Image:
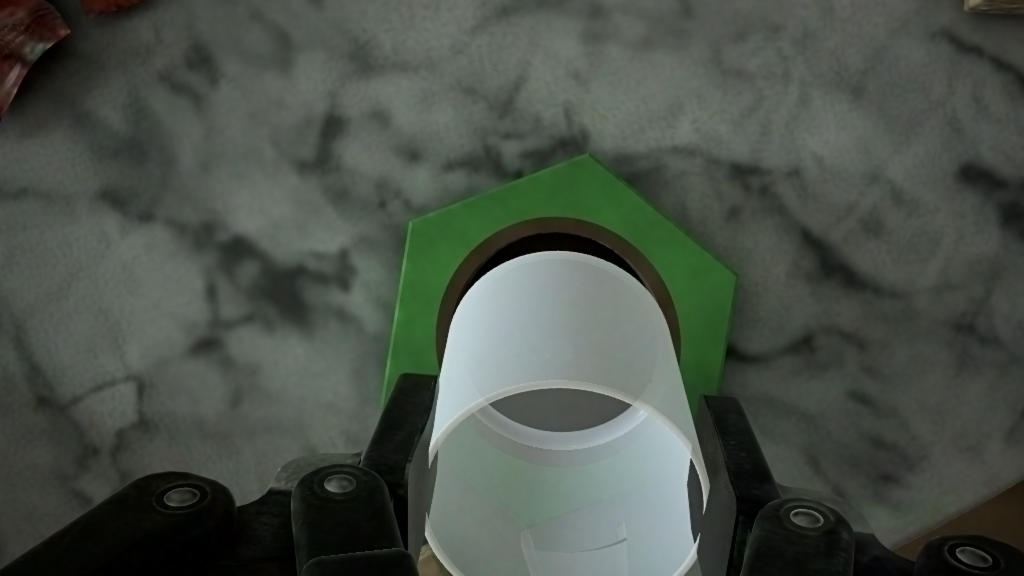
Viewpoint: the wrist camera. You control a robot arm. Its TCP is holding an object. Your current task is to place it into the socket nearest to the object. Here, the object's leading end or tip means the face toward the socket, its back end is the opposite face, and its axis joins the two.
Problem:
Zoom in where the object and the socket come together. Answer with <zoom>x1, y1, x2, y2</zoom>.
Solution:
<zoom>240, 106, 710, 576</zoom>
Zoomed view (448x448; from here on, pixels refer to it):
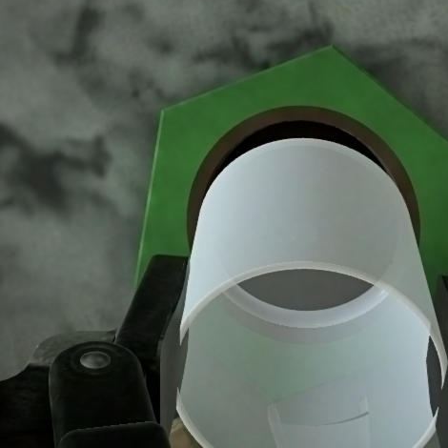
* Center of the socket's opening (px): [302, 225]
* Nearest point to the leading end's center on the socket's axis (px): [302, 231]
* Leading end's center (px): [304, 231]
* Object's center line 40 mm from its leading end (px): [304, 351]

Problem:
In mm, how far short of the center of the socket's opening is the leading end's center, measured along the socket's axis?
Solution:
Unclear when looking along the axis: roughly 1 to 23 mm. A look from the side would help.

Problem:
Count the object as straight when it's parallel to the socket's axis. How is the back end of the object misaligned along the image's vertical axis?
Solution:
Tilted down

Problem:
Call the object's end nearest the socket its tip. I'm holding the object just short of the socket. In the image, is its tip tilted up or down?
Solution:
Up
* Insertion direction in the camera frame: [0.05, -0.04, 1.00]
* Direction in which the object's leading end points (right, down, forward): [0.04, -0.46, 0.89]
